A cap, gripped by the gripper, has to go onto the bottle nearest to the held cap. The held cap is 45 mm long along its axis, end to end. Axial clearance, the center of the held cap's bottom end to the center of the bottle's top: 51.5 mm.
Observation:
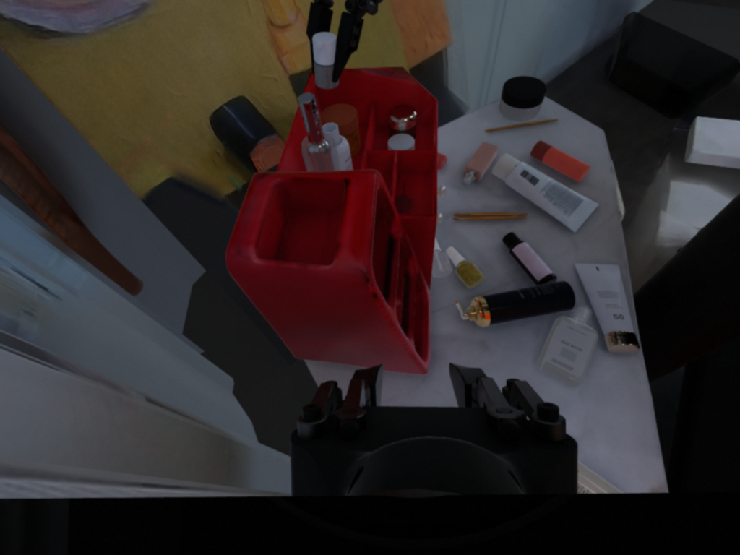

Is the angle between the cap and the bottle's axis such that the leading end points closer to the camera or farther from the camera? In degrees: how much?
Closer, 1°

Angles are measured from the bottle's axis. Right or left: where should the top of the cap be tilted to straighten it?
left

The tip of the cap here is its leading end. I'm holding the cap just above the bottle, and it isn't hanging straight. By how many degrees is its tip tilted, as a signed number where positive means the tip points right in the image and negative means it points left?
-8°
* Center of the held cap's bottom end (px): (327, 83)
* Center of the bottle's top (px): (329, 127)
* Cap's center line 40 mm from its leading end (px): (325, 42)
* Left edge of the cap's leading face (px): (315, 84)
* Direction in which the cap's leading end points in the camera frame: [-0.04, 0.58, 0.82]
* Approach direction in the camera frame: [0.09, 0.53, 0.84]
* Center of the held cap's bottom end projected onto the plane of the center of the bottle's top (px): (335, 126)
